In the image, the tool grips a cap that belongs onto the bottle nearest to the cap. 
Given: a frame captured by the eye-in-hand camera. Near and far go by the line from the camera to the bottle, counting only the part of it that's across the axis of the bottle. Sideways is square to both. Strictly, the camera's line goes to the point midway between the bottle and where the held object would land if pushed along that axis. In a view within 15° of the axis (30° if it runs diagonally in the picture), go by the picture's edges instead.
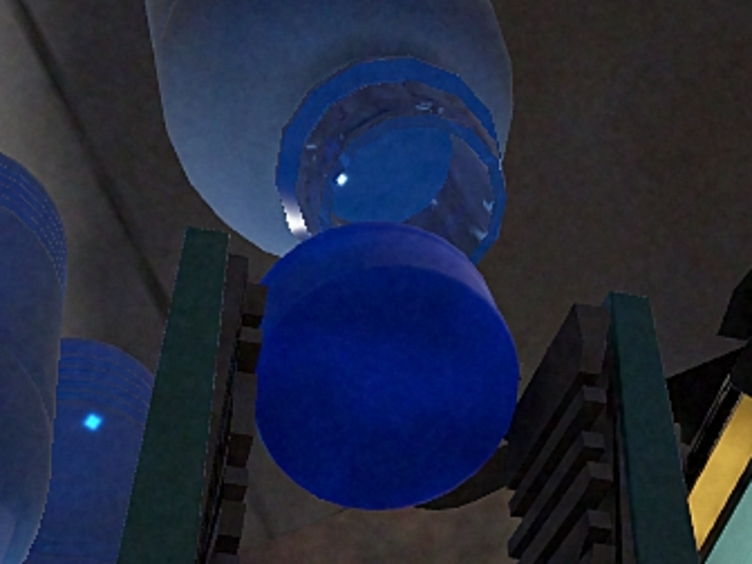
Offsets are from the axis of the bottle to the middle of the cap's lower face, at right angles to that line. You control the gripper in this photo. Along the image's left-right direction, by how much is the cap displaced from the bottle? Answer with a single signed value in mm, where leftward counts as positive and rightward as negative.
+12.4 mm
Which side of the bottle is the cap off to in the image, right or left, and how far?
Left, 12.4 mm
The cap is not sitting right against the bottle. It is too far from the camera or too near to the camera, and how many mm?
Too far from the camera, by 1.7 mm.
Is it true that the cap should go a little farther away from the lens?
No
